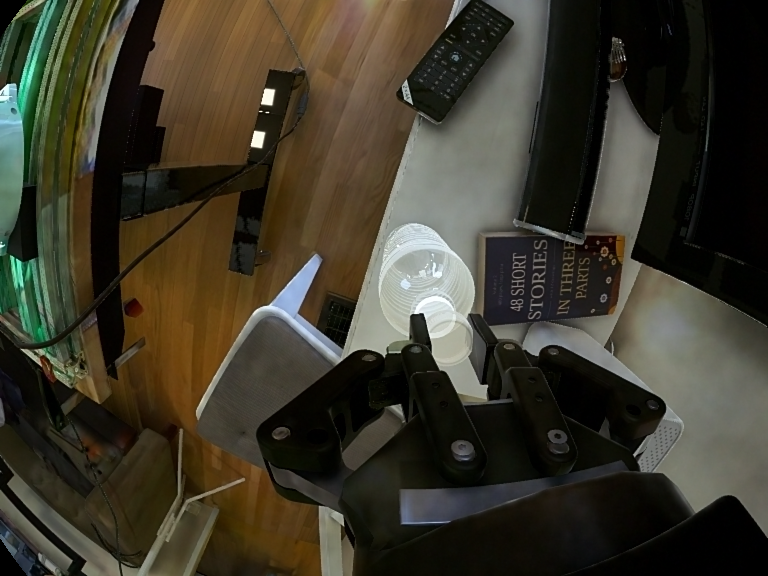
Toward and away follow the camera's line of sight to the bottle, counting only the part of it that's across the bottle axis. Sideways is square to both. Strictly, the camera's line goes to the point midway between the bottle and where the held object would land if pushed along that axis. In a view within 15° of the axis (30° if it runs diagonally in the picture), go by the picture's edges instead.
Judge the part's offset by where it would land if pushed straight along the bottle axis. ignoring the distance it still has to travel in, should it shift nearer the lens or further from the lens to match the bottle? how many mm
nearer the lens, 9 mm
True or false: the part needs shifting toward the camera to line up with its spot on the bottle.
True
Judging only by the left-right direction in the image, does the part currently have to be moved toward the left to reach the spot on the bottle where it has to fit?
Yes
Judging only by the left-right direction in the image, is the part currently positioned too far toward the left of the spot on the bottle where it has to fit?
No
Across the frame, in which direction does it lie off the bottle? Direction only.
right
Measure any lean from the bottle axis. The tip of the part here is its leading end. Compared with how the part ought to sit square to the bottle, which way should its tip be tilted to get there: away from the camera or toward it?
Toward it
